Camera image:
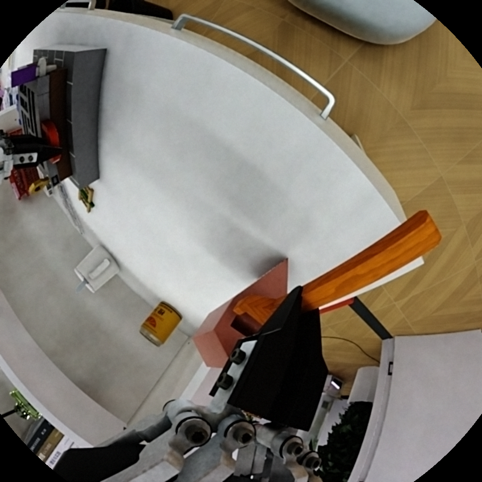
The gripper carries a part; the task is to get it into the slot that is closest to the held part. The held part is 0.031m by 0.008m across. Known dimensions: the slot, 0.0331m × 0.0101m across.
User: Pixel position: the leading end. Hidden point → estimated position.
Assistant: [253, 320]

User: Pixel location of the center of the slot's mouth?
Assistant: [252, 333]

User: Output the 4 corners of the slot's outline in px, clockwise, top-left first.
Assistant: [237, 313], [273, 339], [268, 351], [230, 325]

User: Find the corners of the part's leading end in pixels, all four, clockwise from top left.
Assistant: [238, 301], [273, 329], [268, 338], [232, 310]

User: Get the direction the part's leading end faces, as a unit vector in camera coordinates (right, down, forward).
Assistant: [-0.45, 0.50, 0.74]

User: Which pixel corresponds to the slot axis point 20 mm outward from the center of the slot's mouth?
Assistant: [269, 328]

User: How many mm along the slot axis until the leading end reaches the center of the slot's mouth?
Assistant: 8 mm

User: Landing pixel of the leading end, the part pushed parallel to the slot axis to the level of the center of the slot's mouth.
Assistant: [247, 322]

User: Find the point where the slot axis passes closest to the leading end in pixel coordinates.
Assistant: [258, 331]

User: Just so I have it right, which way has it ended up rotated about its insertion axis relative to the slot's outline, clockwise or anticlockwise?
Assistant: Clockwise

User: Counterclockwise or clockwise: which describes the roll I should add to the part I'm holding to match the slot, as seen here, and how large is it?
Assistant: Counterclockwise, 3.9°.

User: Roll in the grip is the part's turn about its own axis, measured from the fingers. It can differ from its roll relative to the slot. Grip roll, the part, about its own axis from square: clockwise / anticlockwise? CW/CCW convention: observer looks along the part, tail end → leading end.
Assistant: Clockwise

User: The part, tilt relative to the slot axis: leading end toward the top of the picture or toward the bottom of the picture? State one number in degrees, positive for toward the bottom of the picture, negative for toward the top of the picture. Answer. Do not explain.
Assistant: -0.5
